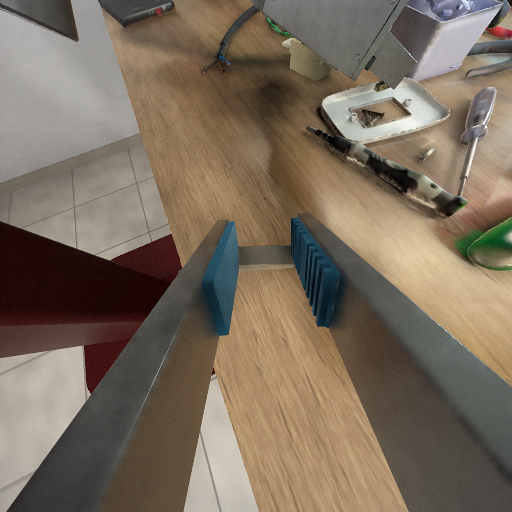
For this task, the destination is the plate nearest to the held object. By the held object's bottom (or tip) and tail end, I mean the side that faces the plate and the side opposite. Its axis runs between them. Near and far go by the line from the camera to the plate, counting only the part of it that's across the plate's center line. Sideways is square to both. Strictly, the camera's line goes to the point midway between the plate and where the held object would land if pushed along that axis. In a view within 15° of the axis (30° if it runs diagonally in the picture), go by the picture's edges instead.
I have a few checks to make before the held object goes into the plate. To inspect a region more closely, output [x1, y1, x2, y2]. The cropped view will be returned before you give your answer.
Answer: [270, 0, 500, 230]
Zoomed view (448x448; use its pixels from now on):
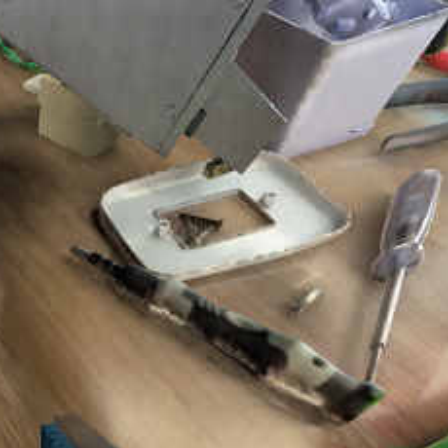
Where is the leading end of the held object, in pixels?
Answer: [222, 171]
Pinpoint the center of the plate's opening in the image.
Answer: [218, 208]
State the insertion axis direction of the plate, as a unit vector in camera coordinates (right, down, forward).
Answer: [0.06, 0.35, 0.94]
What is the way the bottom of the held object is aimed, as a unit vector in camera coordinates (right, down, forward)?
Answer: [0.22, 0.33, 0.92]
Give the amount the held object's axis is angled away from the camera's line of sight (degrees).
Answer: 62
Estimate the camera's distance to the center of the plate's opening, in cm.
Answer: 30.5 cm
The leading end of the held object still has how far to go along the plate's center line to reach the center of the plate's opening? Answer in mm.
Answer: 9.1 mm
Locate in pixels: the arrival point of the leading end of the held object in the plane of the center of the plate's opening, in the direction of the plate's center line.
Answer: [213, 189]
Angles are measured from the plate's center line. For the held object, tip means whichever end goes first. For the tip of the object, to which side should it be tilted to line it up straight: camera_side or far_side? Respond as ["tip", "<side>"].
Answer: ["tip", "camera_side"]
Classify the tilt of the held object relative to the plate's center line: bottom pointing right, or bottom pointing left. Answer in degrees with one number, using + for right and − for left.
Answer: 8
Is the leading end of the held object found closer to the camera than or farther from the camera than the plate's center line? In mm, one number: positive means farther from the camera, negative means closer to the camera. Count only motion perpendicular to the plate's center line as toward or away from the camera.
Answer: 16.8
